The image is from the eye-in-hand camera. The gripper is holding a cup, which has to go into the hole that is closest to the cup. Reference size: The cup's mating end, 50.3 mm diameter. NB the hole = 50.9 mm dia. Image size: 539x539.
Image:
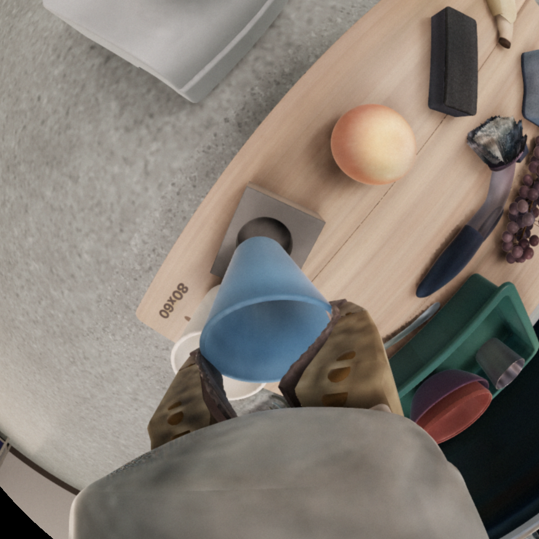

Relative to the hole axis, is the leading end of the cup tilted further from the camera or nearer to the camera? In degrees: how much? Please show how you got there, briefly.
Leading end at (258, 257)
50 mm back along its center line: (265, 298)
If it were straight, that would be at (257, 285)
The difference has a component of 14.0 px further from the camera
At about 1.29 px/mm, that's 14.0 / 1.29 = 10.9 mm
Its tail end leans asin(10.9 / 50) = 13° that way, so its leading end points nearer to the camera
Answer: nearer, 13°
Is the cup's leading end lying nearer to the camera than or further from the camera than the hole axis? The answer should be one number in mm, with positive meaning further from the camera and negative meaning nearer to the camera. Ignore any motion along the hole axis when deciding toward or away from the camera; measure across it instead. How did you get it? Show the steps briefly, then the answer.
Leading end at (258, 257), hole at (264, 244)
Gap along the axis ≈ 18.5 mm
Pushed straight in, it lands at (259, 249)
Its miss has a component of 4.6 px further from the camera
Scale that way ≈ 1.05 px/mm
Offset = 4.6 / 1.05 = 4.4 mm
Answer: 4.4
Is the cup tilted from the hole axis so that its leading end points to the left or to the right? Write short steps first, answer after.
Leading end at (258, 257)
50 mm back along its center line: (265, 298)
If it were straight, that would be at (257, 285)
The difference has a component of 7.7 px to the right
At about 1.49 px/mm, that's 7.7 / 1.49 = 5.2 mm
Its tail end leans asin(5.2 / 50) = 6° that way, so its leading end points to the left
Answer: left
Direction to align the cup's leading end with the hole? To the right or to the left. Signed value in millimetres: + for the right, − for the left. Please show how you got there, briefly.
Leading end at (258, 257), hole at (264, 244)
Gap along the axis ≈ 18.5 mm
Pushed straight in, it lands at (259, 249)
Its miss has a component of 5.1 px to the left
Scale that way ≈ 1.12 px/mm
Offset = 5.1 / 1.12 = 4.6 mm
Answer: 4.6
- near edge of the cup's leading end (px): (259, 235)
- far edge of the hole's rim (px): (263, 270)
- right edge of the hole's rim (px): (292, 245)
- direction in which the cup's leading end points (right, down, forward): [-0.21, -0.51, 0.84]
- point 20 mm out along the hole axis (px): (264, 253)
